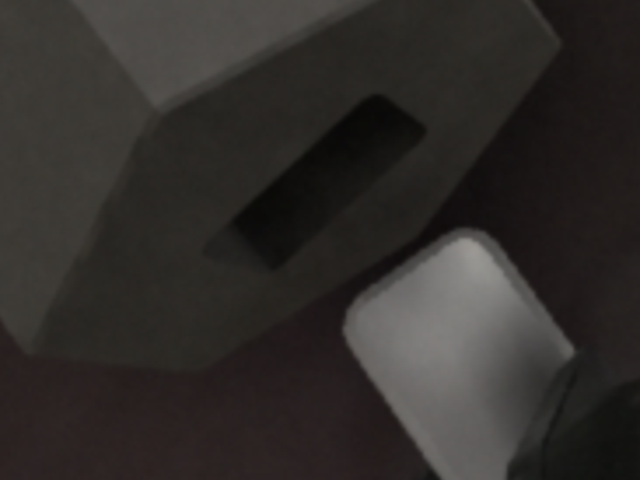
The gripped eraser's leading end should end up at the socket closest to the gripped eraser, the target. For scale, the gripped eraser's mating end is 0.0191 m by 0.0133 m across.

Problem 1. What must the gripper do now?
Tilt the gripped eraser's tail end 3° right and 3° to the near side, pivoting on its leading end. Roll it 14° counterclockwise, as seen from its tail end. Move the gripped eraser 1.8 mm left and 14.2 mm to the near side. Then push it straight in.

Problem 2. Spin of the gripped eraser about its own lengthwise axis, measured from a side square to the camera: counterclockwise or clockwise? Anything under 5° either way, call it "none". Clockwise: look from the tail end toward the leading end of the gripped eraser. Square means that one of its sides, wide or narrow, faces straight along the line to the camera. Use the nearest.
none

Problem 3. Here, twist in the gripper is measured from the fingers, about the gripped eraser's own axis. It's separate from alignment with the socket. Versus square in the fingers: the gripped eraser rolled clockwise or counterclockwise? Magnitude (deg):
21° clockwise
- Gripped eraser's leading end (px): [407, 275]
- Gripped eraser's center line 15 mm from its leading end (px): [486, 385]
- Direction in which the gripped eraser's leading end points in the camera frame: [-0.58, -0.81, 0.08]
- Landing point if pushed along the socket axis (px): [362, 218]
